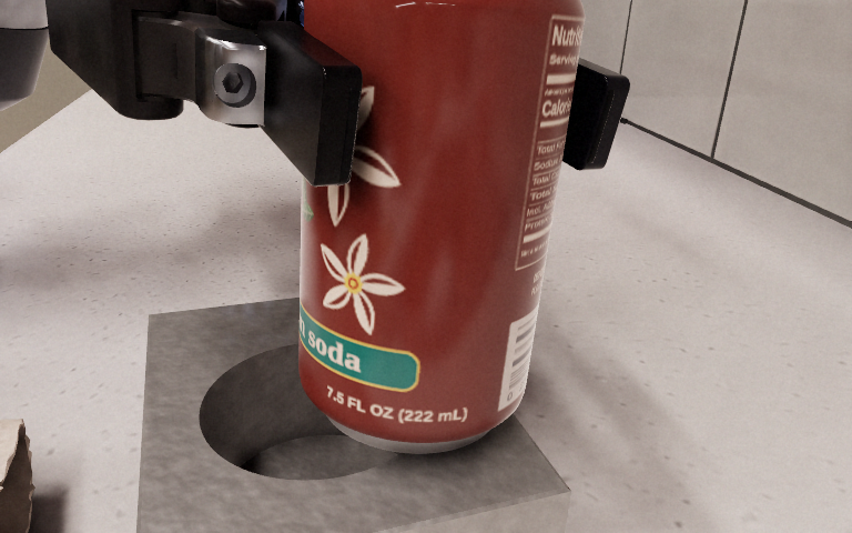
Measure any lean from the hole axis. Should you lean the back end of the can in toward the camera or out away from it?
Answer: toward
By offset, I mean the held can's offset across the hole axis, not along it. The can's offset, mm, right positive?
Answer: 24 mm
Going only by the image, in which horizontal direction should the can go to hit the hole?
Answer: Leftward
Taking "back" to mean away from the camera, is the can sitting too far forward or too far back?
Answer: too far forward
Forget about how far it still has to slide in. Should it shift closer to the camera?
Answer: No
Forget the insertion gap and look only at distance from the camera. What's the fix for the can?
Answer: Move it away from the camera.
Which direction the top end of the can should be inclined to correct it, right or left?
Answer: It should be inclined to the left.
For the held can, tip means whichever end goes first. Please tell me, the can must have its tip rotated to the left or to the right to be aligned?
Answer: To the right.
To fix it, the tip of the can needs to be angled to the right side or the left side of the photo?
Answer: It needs to be angled to the right side.
